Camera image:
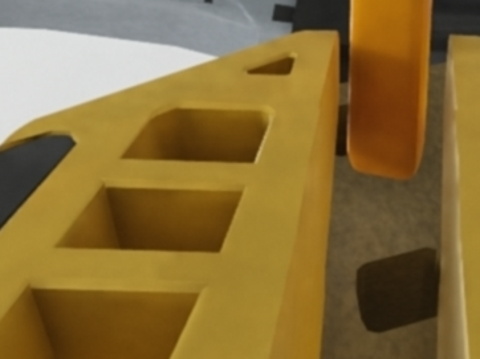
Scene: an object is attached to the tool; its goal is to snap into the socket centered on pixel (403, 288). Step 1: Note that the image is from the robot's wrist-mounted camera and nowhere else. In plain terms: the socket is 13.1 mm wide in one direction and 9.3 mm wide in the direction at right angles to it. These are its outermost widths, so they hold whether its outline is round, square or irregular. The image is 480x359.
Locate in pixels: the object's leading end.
(385, 159)

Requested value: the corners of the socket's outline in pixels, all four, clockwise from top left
(350, 266), (439, 243), (458, 310), (364, 337)

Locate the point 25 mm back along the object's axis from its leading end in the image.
(389, 38)

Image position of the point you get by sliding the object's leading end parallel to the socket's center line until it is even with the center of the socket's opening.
(383, 220)

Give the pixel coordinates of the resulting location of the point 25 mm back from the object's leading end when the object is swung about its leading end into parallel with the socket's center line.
(390, 40)

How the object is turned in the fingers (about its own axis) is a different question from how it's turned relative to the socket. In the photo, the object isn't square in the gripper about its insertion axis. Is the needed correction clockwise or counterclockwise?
Counterclockwise

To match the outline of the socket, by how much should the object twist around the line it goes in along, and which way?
Anticlockwise, 25°.

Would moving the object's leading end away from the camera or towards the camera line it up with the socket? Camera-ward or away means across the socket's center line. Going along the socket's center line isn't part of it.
towards

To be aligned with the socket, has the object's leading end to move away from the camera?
no
